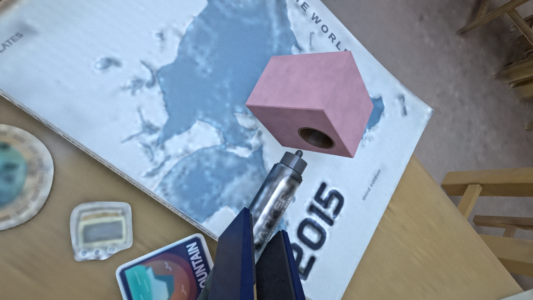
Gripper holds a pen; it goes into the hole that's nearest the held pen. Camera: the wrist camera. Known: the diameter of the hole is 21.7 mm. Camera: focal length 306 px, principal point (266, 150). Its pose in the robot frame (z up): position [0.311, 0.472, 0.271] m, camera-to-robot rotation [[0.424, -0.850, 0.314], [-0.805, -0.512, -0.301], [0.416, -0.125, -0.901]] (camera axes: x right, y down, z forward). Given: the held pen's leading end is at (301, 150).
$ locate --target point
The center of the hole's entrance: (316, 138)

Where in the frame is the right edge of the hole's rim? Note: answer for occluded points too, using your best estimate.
(332, 145)
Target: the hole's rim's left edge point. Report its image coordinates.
(299, 131)
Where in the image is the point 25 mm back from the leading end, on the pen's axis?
(281, 184)
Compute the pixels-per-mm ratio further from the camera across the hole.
0.7
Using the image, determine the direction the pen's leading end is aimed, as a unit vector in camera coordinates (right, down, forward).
[0.51, -0.84, 0.17]
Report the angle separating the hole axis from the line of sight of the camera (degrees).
65.9
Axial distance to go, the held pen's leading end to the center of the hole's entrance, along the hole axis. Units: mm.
8.0 mm
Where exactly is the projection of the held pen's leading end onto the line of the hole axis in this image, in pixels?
(311, 149)
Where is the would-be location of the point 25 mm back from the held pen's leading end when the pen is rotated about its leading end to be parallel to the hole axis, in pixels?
(285, 185)
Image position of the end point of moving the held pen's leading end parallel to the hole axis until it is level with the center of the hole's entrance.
(305, 139)
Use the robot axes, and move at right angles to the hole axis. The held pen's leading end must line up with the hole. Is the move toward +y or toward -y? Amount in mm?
1.3 mm -y
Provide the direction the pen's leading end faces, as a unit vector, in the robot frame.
[0.99, -0.03, 0.16]
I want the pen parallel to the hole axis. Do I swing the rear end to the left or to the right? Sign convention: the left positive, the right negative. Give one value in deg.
-5.5
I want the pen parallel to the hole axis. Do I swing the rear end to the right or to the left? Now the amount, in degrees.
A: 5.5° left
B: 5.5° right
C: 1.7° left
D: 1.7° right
B
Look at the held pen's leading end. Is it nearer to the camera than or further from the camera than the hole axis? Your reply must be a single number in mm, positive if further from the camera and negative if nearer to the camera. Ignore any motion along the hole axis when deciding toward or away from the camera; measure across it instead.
8.5
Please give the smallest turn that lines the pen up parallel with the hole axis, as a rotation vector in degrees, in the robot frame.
[0, 9, 2]
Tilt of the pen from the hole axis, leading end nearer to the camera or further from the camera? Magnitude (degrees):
7.8° nearer
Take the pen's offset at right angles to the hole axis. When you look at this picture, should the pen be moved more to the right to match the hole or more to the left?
right
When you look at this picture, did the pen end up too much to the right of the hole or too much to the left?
left
